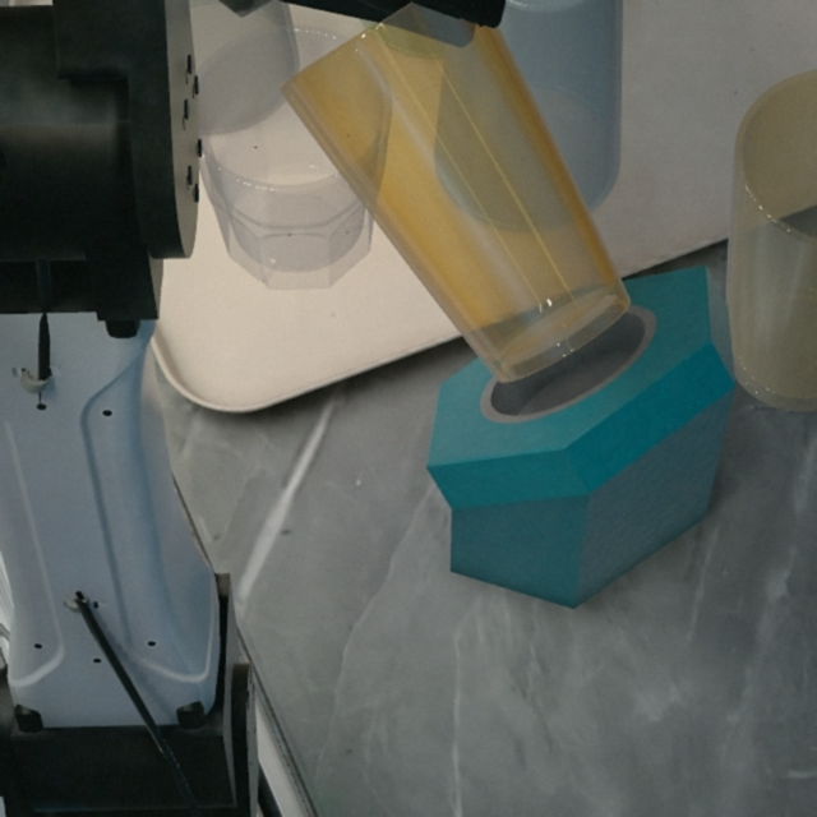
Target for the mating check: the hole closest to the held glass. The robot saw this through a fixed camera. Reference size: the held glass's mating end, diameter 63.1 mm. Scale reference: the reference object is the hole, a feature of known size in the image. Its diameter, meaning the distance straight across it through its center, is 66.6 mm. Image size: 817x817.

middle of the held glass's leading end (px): x=565, y=341
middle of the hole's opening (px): x=567, y=363
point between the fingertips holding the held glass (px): x=483, y=18
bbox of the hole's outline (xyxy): [490, 312, 645, 415]
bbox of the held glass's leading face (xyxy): [499, 299, 631, 384]
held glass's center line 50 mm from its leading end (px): x=496, y=231
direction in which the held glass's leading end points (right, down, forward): [0.53, 0.83, 0.16]
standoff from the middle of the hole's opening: 8.2 mm
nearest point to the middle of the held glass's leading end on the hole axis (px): x=557, y=346
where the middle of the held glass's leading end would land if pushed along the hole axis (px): x=574, y=359
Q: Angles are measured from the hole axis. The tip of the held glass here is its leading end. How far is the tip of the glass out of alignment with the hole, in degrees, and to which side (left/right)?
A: 2 degrees, right
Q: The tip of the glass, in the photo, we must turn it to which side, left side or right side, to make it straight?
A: left
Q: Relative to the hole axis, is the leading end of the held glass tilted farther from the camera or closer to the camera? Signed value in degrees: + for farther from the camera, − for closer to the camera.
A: -13
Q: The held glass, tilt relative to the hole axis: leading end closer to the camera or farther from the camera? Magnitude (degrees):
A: closer, 13°
